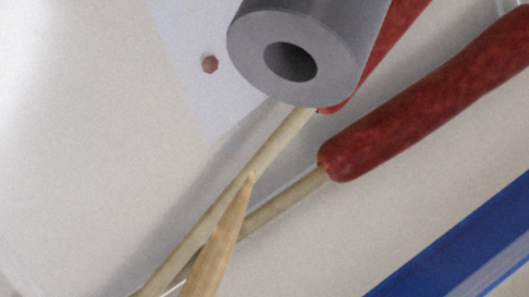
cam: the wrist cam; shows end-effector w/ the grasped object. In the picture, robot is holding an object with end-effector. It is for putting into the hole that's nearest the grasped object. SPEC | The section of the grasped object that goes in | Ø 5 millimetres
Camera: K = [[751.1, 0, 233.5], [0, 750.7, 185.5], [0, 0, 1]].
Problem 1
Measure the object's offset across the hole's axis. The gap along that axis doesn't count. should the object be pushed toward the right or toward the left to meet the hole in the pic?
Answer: toward the left

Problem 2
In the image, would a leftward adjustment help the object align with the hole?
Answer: Yes

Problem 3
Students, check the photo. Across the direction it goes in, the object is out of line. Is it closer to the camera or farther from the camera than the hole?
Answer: Closer

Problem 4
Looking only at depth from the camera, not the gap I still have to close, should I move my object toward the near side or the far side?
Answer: Toward the far side.
